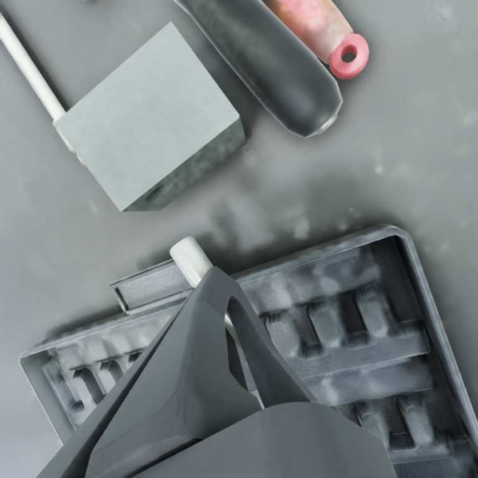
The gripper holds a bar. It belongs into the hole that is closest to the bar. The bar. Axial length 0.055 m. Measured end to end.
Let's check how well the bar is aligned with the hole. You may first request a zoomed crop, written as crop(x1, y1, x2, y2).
crop(80, 150, 250, 320)
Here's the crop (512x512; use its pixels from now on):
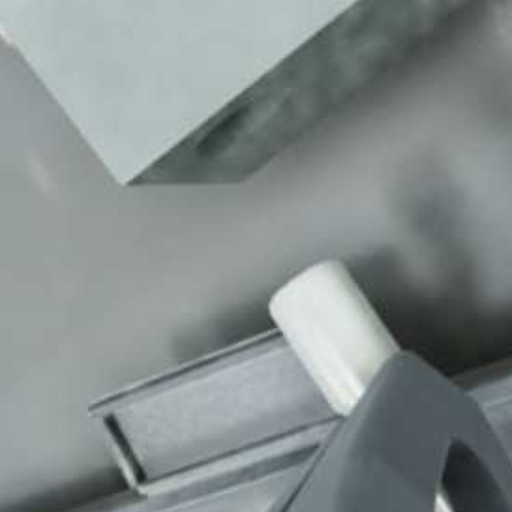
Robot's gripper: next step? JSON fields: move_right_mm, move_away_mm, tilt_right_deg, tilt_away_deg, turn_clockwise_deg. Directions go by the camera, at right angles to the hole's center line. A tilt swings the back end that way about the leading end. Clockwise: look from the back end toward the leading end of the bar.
{"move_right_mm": 5.8, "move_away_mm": -0.1, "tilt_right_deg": 2, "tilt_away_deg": 8, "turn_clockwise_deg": 0}
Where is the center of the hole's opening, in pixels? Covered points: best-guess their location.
[240, 124]
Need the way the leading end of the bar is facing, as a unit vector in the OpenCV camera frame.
[-0.58, -0.80, 0.11]
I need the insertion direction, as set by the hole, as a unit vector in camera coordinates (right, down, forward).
[-0.59, -0.80, -0.03]
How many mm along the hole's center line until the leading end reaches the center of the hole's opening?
21.1 mm
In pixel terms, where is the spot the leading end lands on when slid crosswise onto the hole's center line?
[337, 254]
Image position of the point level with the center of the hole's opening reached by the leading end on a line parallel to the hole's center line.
[203, 150]
